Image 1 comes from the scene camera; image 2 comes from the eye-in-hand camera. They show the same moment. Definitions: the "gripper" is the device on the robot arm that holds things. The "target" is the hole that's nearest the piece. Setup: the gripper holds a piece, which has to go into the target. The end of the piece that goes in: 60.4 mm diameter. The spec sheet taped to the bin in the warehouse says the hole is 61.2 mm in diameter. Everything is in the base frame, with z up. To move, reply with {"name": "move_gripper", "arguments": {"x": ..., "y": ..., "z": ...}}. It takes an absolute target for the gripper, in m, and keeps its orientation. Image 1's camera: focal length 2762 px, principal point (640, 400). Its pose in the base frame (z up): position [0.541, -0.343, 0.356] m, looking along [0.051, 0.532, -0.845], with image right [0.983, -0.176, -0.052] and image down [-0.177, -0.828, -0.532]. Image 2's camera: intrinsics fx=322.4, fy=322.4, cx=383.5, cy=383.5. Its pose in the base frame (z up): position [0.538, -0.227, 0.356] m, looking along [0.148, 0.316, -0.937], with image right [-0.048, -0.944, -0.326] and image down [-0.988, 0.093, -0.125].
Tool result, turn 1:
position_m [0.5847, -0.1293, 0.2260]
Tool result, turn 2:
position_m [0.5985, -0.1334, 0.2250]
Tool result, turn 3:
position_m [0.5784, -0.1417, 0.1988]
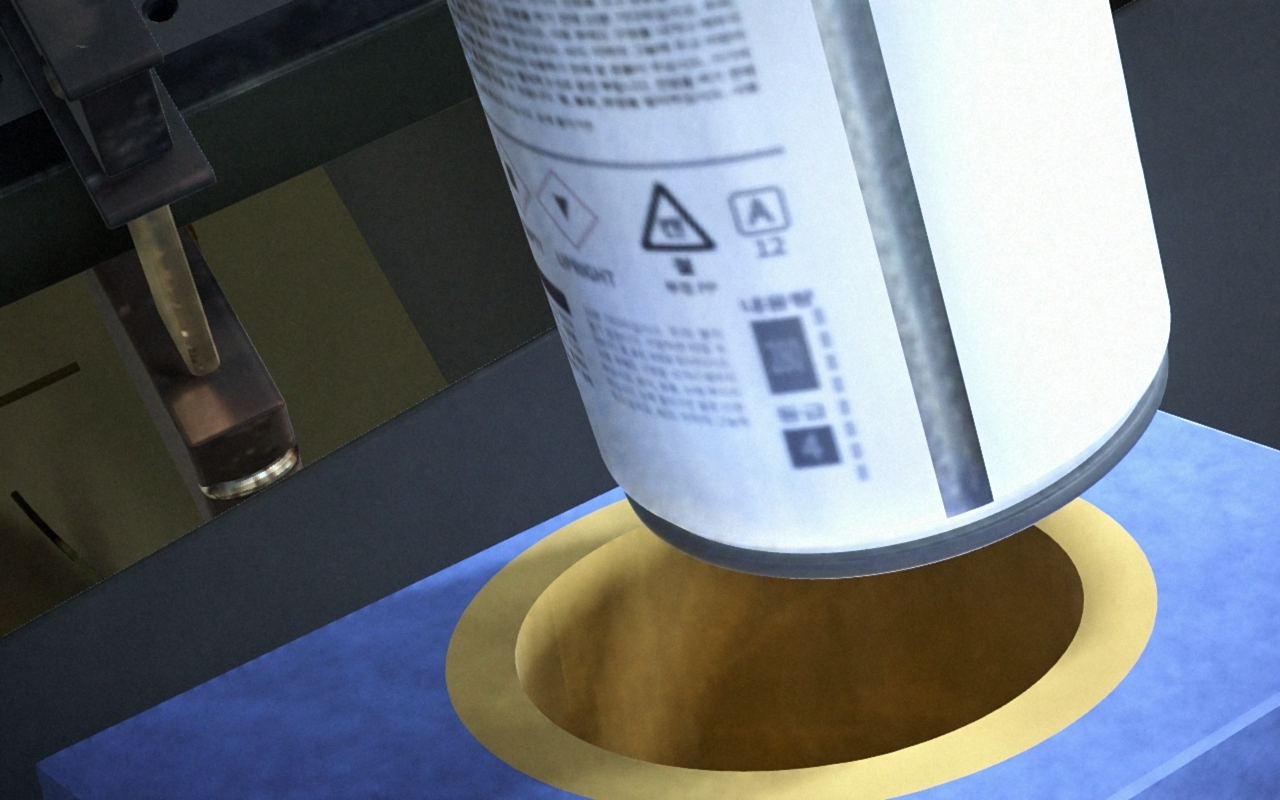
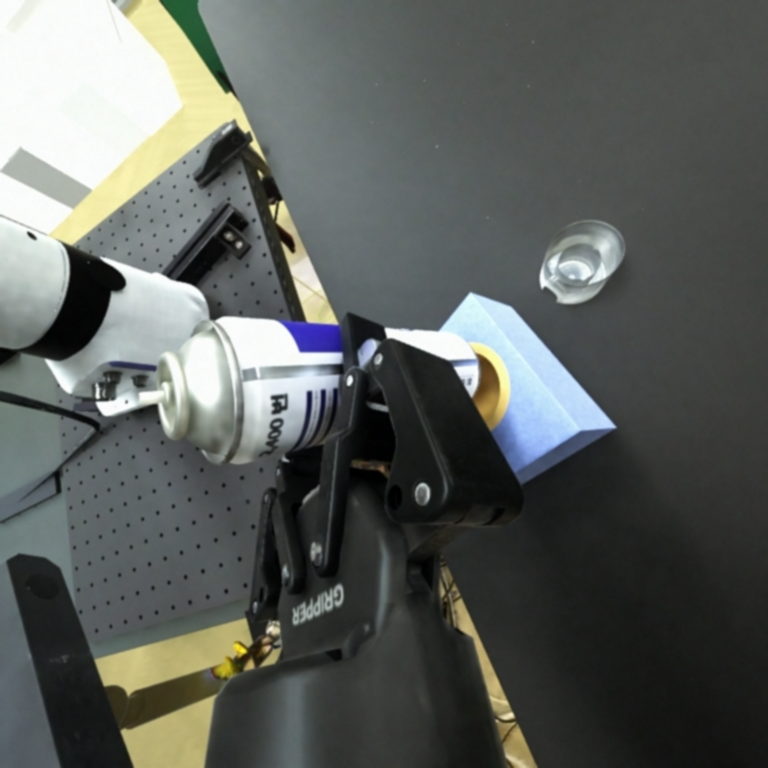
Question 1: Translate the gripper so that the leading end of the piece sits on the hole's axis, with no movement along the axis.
{"name": "move_gripper", "arguments": {"x": 0.5658, "y": -0.1419, "z": 0.1990}}
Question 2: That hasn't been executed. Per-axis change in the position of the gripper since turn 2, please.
[-0.0201, -0.0083, -0.0262]
